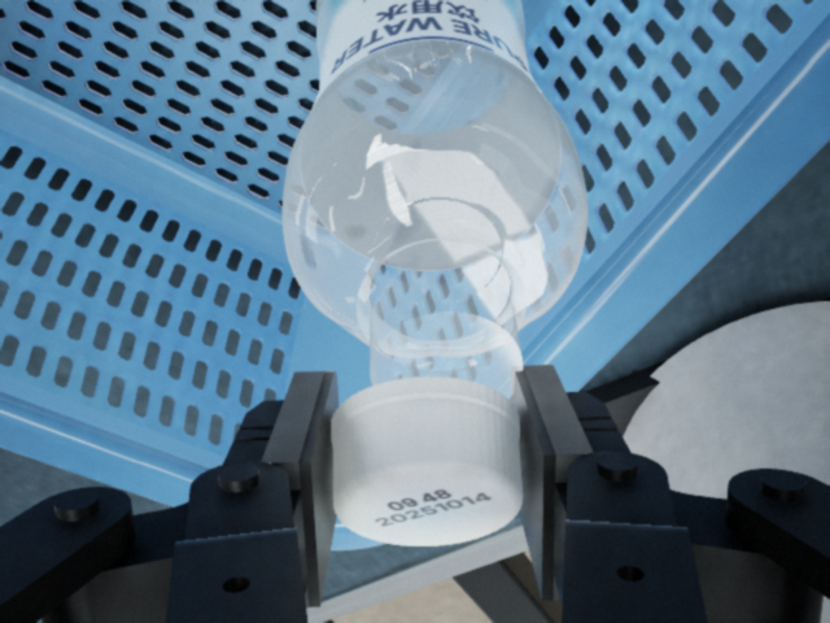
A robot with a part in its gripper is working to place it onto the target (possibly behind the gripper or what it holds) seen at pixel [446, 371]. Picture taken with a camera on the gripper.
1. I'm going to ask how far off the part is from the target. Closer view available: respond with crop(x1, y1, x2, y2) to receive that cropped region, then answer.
crop(250, 260, 590, 600)
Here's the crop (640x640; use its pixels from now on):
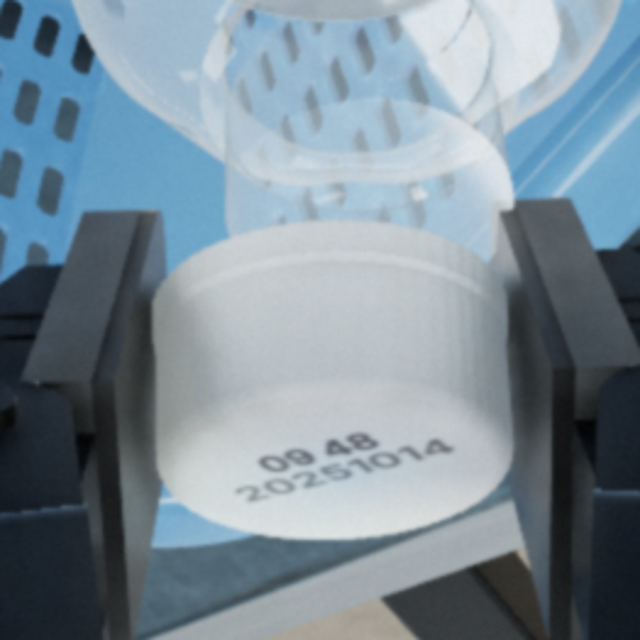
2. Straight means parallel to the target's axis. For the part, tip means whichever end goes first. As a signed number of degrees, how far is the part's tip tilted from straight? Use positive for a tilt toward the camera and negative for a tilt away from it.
+14.7°
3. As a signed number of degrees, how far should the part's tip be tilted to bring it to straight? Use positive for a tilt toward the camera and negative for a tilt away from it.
-14.7°
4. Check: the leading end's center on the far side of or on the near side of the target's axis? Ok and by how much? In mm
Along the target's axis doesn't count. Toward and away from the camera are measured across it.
Far side, 6.4 mm
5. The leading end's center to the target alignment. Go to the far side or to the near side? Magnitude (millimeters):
Near side, 6.4 mm
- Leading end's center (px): [329, 313]
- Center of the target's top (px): [369, 210]
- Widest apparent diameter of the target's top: 289 px
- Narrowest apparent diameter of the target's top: 213 px
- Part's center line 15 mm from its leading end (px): [335, 476]
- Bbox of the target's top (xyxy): [225, 97, 513, 311]
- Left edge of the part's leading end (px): [151, 321]
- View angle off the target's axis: 42.8°
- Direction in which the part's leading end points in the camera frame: [-0.03, -0.81, 0.59]
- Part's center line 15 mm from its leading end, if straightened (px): [335, 450]
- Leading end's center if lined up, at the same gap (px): [372, 256]
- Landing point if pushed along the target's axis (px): [326, 266]
